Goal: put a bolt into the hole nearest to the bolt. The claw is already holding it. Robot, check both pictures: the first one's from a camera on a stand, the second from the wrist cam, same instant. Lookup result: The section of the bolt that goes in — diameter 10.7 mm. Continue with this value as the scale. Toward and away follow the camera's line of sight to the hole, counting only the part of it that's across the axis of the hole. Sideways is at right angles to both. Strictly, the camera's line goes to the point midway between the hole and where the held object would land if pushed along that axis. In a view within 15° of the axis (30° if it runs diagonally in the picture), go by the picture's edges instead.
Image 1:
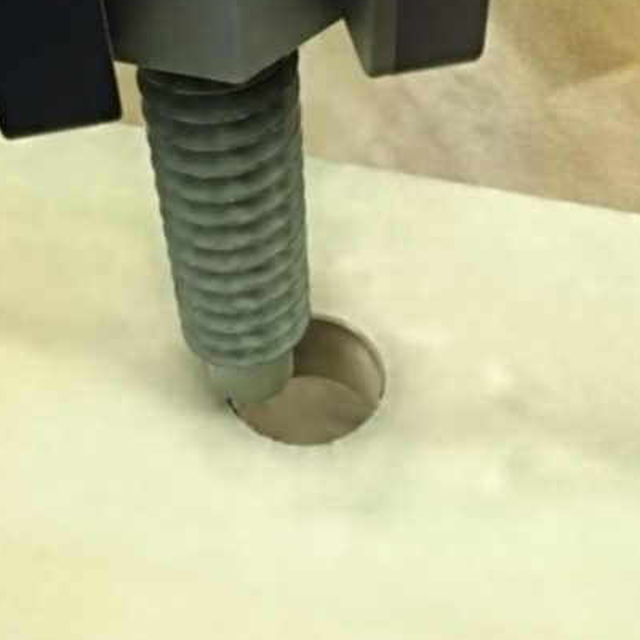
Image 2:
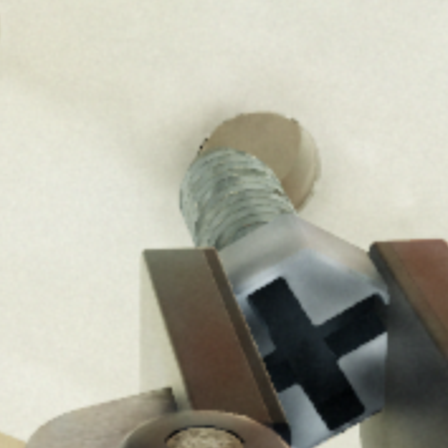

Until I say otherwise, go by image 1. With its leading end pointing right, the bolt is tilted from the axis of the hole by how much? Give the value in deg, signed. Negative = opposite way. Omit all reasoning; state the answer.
+1
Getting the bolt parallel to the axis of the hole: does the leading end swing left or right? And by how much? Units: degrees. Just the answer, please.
left, 1°
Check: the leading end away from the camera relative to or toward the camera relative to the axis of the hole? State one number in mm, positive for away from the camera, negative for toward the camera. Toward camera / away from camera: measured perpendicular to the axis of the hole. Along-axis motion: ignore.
0
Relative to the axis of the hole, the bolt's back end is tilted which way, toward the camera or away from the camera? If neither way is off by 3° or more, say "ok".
ok
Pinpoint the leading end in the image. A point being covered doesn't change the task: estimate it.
(252, 373)
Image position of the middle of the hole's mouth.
(304, 377)
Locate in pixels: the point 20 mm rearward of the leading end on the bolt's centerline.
(234, 217)
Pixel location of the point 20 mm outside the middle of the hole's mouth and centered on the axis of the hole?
(300, 232)
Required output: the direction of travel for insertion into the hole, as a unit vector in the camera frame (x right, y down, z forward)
[-0.01, 0.54, 0.84]
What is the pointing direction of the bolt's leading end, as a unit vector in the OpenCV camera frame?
[0.00, 0.57, 0.82]
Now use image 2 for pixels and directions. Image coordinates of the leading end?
(218, 175)
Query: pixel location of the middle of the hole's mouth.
(257, 171)
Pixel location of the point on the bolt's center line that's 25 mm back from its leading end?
(255, 251)
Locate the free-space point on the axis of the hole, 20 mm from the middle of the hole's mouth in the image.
(291, 236)
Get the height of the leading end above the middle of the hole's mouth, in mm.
2 mm
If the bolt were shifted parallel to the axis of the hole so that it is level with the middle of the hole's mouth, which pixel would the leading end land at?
(216, 169)
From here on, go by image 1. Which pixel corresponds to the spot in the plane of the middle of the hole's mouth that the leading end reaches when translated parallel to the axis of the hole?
(253, 384)
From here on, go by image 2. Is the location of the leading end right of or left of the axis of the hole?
left
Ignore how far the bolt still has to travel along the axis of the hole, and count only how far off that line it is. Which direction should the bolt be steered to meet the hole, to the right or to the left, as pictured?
It should be steered to the right.
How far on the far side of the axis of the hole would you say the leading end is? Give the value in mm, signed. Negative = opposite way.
-2
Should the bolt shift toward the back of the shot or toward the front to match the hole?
Toward the back
